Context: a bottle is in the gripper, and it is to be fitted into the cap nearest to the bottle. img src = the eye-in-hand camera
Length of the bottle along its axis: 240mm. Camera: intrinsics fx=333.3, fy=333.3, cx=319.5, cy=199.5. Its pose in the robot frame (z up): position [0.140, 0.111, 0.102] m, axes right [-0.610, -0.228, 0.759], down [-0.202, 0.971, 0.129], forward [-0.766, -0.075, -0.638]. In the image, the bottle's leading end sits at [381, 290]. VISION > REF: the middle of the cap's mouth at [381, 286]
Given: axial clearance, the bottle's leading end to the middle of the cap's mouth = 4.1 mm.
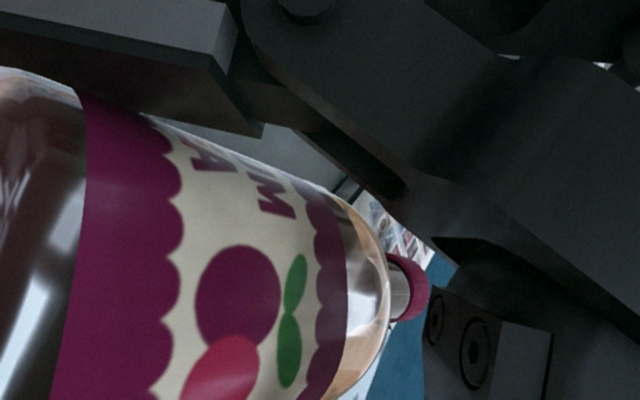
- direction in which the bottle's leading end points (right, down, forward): [0.59, 0.21, 0.78]
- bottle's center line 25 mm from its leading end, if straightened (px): [349, 290]
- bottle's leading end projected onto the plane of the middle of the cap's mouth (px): [386, 290]

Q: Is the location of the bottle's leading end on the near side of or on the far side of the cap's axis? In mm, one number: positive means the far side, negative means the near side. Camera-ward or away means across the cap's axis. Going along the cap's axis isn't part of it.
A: -2

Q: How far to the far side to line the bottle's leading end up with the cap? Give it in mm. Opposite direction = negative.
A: 2

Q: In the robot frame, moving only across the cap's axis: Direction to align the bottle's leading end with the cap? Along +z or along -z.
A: -z

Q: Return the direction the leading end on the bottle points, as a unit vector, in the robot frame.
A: [-1.00, 0.01, -0.03]

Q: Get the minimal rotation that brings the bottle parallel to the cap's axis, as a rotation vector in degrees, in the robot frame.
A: [0, 2, 1]

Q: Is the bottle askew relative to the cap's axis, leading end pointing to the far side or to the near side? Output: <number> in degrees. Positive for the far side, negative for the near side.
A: 2

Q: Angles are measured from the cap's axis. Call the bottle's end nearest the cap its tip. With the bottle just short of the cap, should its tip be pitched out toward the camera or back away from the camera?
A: Out toward the camera

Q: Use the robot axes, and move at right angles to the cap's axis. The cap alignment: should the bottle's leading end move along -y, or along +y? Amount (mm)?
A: 1 mm -y

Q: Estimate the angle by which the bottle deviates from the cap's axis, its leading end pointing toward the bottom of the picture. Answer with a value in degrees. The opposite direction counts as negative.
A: 0
